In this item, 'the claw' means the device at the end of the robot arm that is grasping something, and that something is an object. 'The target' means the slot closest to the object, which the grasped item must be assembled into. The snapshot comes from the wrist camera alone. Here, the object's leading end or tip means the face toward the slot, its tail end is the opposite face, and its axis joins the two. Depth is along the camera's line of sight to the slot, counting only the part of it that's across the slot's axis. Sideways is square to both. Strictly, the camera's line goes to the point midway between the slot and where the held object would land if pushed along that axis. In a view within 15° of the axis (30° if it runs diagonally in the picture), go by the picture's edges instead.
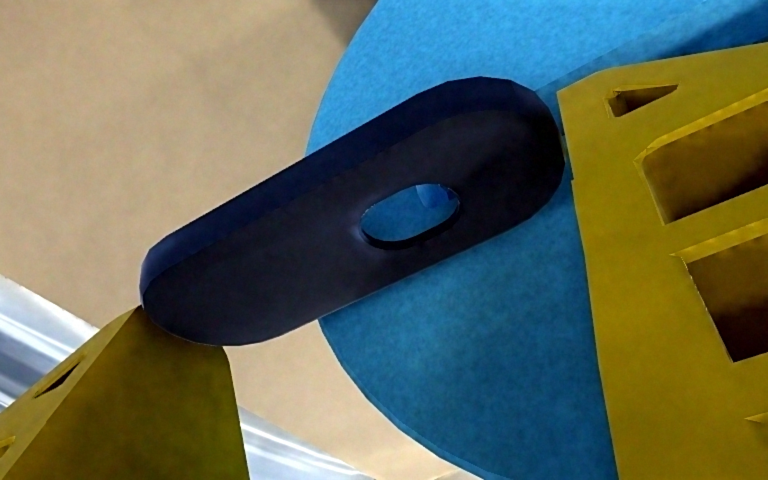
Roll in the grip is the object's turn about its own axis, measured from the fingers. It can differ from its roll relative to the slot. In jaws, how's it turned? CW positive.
-2°
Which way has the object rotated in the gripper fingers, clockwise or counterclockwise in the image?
Counterclockwise
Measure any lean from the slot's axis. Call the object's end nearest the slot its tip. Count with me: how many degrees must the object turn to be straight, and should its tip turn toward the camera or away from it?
4 degrees, away from the camera.
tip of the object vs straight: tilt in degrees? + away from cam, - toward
-4°
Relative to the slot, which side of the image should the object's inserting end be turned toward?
Right
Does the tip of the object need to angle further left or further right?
Further right
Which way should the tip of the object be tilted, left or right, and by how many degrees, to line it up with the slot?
Right, 4 degrees
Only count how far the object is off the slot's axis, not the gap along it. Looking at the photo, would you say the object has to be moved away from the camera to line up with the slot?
Yes
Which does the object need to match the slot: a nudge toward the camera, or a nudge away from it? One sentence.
It needs a nudge away from the camera.
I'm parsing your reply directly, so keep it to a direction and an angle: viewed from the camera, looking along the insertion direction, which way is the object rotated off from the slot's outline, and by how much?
counterclockwise 2°
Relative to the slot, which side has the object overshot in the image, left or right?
Left
